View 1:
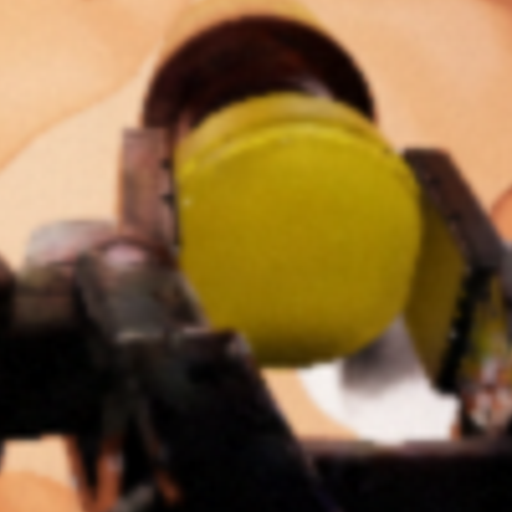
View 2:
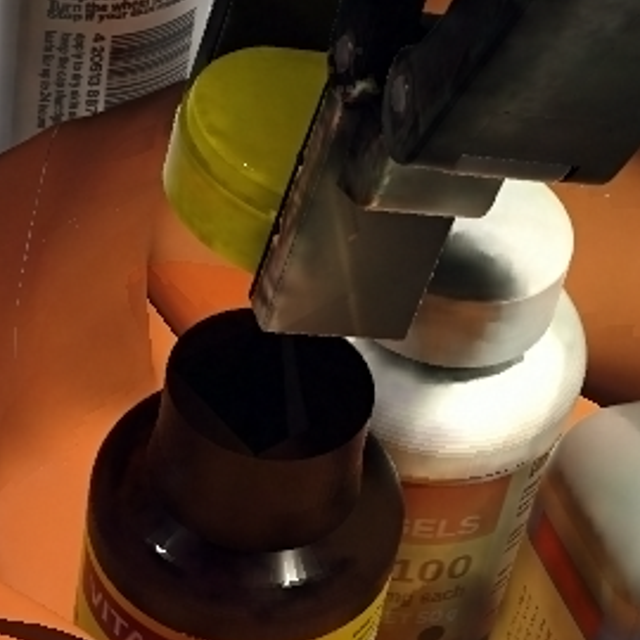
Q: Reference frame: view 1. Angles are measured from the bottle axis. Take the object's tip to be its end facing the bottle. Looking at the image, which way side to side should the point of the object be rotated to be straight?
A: Right

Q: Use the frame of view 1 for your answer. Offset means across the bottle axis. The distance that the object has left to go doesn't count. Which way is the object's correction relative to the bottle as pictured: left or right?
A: Left

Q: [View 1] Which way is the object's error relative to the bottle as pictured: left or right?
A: Right

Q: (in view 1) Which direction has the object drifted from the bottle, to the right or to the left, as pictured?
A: It has drifted to the right.

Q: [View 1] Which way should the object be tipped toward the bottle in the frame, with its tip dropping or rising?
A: dropping

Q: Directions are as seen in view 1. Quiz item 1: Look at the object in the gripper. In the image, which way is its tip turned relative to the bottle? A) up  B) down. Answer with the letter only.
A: A
